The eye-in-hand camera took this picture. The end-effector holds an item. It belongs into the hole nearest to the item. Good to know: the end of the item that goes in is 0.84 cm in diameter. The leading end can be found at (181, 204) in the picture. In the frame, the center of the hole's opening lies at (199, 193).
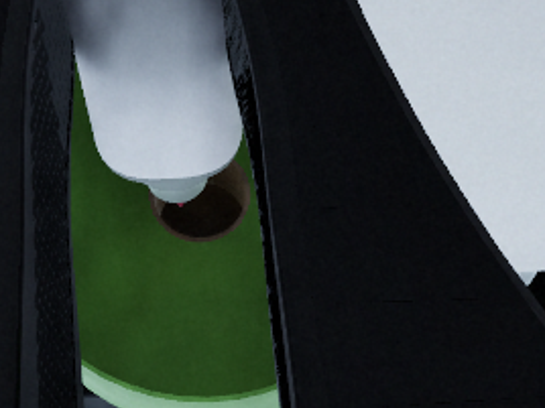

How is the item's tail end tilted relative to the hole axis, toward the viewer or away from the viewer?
Away
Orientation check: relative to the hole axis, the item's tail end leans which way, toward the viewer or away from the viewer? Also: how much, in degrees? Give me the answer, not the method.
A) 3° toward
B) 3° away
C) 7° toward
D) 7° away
D
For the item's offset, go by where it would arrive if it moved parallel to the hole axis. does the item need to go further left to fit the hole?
no
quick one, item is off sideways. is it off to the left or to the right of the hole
to the left
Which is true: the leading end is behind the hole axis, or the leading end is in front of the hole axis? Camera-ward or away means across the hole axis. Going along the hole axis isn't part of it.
In front
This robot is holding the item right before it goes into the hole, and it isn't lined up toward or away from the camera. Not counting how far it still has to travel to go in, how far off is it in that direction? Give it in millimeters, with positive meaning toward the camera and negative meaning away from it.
+1.6 mm
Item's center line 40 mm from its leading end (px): (156, 33)
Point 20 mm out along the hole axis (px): (193, 136)
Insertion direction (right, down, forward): [0.11, 0.42, 0.90]
